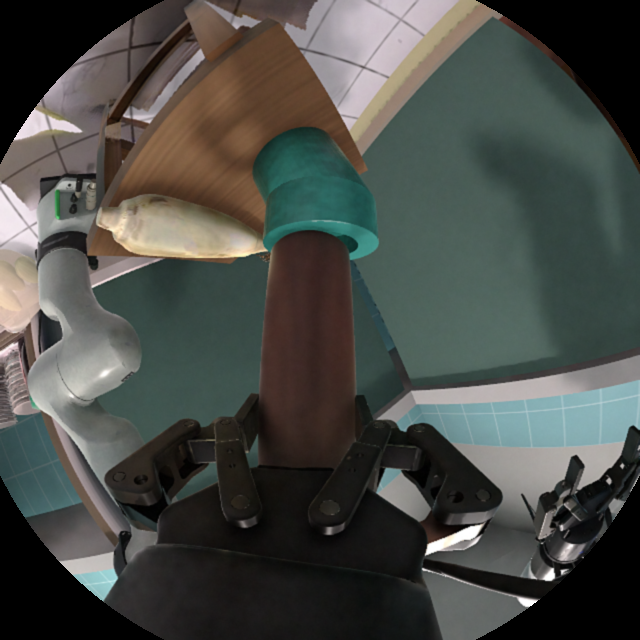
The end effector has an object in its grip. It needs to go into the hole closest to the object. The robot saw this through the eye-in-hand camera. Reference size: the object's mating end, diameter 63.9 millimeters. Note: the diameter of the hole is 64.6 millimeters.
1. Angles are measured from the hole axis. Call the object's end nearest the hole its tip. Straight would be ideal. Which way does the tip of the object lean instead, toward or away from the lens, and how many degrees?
Away from the lens, 17°
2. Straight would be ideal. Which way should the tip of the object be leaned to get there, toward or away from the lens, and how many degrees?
Toward the lens, 17°
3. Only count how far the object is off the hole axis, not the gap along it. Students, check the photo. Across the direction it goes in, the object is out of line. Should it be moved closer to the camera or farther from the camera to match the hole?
Farther
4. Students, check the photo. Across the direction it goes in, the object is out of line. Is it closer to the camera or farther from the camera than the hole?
Closer
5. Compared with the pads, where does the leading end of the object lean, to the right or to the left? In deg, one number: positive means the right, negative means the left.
0
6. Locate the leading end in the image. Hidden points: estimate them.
(310, 254)
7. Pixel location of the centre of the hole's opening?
(320, 246)
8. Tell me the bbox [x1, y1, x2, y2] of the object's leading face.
[272, 229, 347, 273]
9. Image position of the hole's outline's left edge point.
(283, 246)
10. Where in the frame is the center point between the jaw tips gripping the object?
(308, 405)
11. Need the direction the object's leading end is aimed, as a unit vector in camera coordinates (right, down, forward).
[0.00, -0.94, 0.35]
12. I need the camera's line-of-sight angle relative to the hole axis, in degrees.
69
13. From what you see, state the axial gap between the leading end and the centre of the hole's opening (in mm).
10
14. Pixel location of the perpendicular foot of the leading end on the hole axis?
(320, 257)
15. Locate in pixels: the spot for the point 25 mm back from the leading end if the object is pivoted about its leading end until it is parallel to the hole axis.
(309, 283)
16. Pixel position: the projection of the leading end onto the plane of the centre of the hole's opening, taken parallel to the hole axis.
(310, 242)
